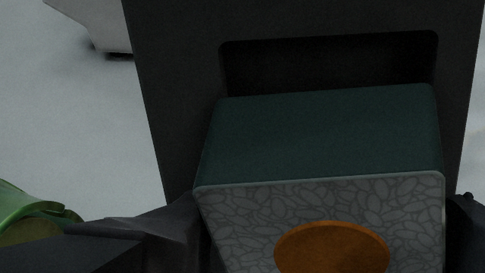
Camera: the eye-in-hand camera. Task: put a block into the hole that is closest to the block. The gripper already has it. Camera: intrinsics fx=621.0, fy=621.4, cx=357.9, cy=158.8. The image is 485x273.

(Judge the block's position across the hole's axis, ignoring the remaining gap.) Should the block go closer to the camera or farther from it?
Closer

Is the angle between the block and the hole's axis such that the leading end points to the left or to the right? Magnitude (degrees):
right, 11°

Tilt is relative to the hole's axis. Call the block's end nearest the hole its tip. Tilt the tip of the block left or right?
Left

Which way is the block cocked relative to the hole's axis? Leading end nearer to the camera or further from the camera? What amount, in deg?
nearer, 5°

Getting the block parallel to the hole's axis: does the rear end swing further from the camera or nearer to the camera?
nearer

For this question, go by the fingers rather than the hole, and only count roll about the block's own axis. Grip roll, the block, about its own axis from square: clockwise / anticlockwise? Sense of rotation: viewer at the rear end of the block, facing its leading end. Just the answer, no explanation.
anticlockwise

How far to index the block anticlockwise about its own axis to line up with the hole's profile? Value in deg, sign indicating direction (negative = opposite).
-8

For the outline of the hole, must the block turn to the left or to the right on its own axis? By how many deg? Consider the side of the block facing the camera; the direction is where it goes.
right, 8°

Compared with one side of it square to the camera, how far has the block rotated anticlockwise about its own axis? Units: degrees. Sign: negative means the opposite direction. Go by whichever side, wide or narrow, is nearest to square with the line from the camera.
9

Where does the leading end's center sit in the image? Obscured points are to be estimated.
(336, 162)

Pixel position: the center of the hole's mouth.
(331, 127)

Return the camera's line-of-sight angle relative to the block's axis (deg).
45°

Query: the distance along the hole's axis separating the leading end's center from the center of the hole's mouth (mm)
6 mm

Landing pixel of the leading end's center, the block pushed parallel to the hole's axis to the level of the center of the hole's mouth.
(331, 144)

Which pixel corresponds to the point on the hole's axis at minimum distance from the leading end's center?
(335, 145)

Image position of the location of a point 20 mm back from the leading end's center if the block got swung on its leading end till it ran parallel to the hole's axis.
(353, 238)
